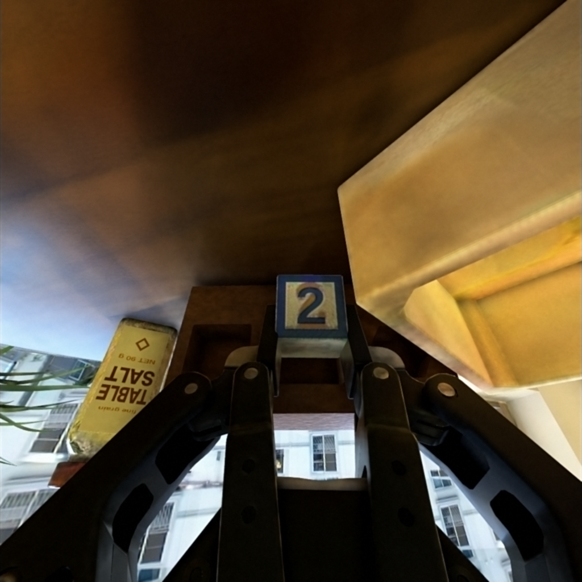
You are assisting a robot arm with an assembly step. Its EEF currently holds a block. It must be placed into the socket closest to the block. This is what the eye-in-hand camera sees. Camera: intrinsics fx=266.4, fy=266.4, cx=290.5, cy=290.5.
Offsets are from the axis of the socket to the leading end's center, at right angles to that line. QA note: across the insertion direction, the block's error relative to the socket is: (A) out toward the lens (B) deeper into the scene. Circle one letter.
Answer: B
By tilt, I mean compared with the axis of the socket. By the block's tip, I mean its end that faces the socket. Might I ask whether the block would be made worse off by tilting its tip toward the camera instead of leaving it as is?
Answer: No
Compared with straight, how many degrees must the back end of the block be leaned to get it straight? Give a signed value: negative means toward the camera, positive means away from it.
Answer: +9°
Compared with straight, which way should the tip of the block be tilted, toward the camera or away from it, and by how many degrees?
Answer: Toward the camera, 9°
